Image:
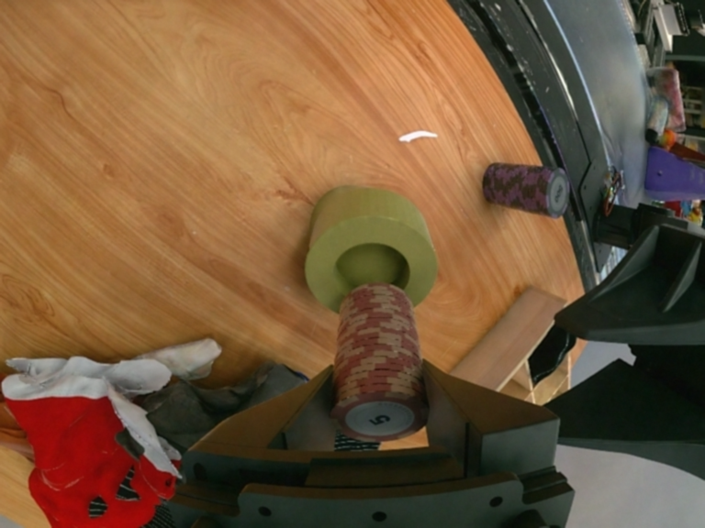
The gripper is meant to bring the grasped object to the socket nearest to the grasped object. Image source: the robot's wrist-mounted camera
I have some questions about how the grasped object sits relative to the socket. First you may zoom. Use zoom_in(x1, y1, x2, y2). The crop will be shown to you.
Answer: zoom_in(280, 160, 550, 430)
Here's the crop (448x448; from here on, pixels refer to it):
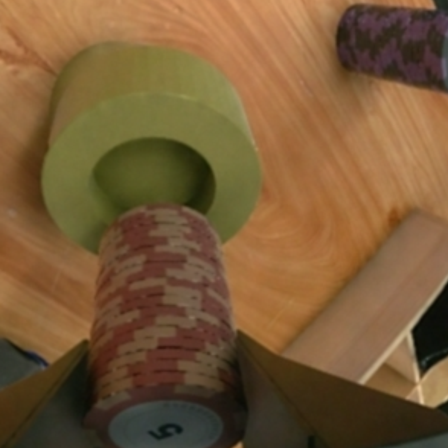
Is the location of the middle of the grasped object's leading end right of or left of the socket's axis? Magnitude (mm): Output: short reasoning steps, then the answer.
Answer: Leading end at [160, 252], socket at [152, 191]
Gap along the axis ≈ 10.9 mm
Pushed straight in, it lands at [159, 229]
Its miss has a component of 6.3 px right
Scale that way ≈ 3.05 px/mm
Offset = 6.3 / 3.05 = 2.1 mm
Answer: 2.1 mm right
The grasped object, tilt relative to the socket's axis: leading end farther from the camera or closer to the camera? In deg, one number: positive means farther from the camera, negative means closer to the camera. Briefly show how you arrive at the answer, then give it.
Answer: Leading end at [160, 252]
50 mm back along its center line: [164, 377]
If it were straight, that would be at [165, 388]
The difference has a component of 9.6 px closer to the camera
At about 1.93 px/mm, that's 9.6 / 1.93 = 5.0 mm
Its rear end leans asin(5.0 / 50) = 6° that way, so its leading end points farther from the camera
Answer: +6
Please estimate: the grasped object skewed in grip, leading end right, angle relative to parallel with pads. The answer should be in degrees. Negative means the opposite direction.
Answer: +1
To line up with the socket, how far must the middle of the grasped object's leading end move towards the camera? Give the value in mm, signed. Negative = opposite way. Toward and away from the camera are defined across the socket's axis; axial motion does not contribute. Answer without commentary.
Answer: +16.8
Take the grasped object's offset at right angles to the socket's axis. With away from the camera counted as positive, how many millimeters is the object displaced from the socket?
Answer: 16.8 mm
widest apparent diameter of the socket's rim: 128 px
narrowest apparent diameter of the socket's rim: 101 px
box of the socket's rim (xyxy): [88, 137, 216, 238]
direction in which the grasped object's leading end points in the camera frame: [0.04, -0.52, 0.86]
